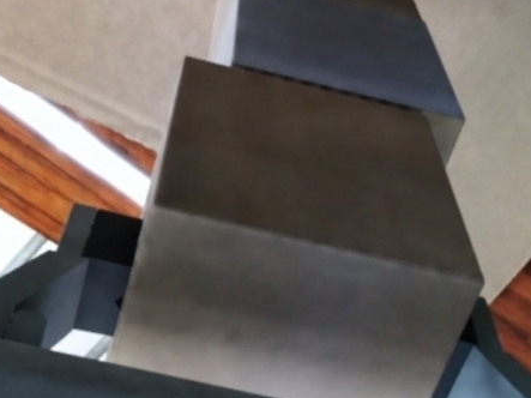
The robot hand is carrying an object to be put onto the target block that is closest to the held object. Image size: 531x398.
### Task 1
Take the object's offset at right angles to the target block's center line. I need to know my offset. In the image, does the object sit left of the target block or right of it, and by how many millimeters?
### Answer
Left of it, 10.3 mm
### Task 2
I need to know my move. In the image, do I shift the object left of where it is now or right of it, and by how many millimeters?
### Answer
Right of it, 10.3 mm
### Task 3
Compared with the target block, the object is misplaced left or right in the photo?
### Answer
Left
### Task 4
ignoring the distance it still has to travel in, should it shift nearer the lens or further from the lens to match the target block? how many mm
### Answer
further from the lens, 3.8 mm
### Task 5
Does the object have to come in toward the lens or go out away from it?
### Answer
out
